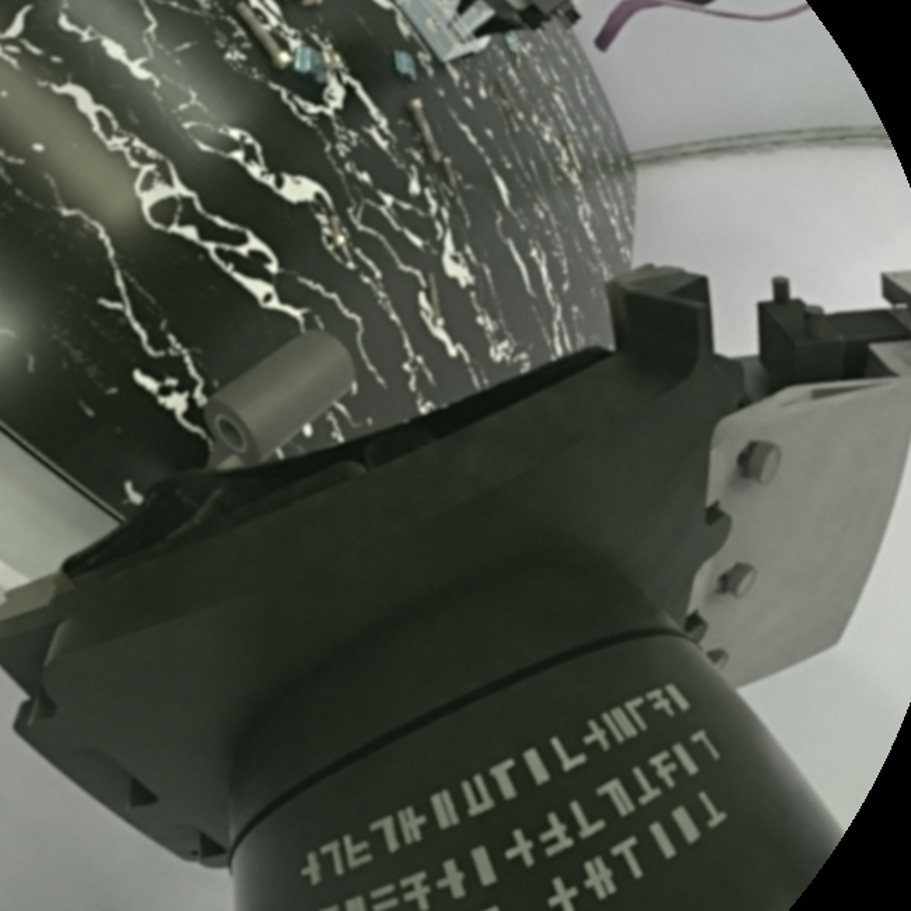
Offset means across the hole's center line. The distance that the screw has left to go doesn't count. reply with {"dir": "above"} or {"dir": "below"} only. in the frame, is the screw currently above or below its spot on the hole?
{"dir": "below"}
